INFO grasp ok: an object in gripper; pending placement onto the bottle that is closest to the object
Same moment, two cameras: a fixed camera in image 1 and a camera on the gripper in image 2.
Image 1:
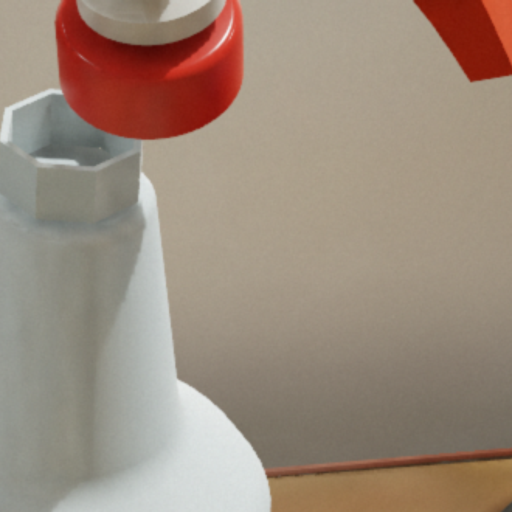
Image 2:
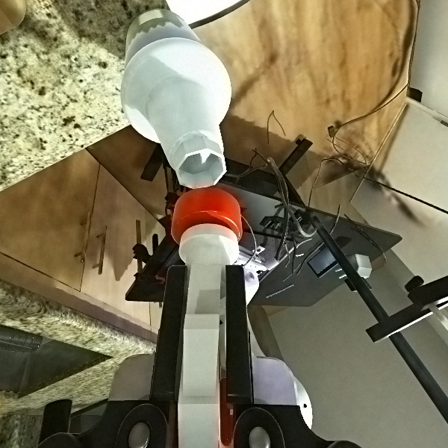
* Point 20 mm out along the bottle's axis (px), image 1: (76, 36)
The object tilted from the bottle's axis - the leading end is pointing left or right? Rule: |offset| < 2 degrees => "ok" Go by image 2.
Right
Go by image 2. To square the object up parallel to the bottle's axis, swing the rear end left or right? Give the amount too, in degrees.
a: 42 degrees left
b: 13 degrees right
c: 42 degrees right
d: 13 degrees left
b
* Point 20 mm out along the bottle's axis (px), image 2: (210, 198)
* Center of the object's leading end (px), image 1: (151, 71)
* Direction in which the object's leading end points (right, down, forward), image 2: [0.01, -0.60, 0.80]
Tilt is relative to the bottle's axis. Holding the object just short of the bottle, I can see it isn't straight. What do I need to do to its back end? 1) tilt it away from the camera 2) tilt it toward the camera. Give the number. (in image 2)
1
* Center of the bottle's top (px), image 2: (201, 170)
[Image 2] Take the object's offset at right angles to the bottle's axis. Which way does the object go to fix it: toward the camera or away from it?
Toward the camera, 14 mm.
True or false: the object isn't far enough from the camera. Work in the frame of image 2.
False
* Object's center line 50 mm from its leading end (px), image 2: (204, 319)
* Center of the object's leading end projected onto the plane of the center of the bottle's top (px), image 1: (147, 144)
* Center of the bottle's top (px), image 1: (72, 129)
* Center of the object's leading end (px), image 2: (207, 211)
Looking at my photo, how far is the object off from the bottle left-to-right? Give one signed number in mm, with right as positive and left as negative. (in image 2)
-3 mm
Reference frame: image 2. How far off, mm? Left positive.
3 mm
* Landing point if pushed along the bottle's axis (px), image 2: (200, 190)
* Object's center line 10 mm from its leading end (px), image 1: (149, 32)
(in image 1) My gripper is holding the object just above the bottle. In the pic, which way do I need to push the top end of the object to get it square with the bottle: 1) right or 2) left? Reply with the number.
1
